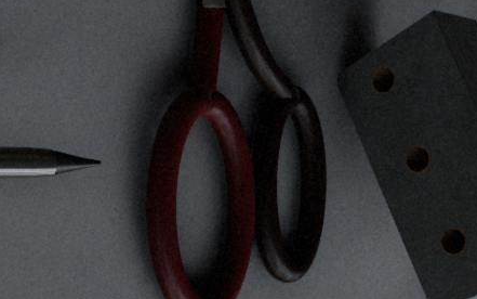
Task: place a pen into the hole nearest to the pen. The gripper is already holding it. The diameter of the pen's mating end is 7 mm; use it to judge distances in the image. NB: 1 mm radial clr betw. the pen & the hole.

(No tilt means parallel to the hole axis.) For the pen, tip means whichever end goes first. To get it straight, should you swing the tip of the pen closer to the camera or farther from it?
farther

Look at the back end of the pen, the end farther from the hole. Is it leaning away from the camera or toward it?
Away

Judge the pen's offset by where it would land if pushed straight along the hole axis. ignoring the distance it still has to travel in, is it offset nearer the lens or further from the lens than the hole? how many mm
further from the lens, 3.4 mm
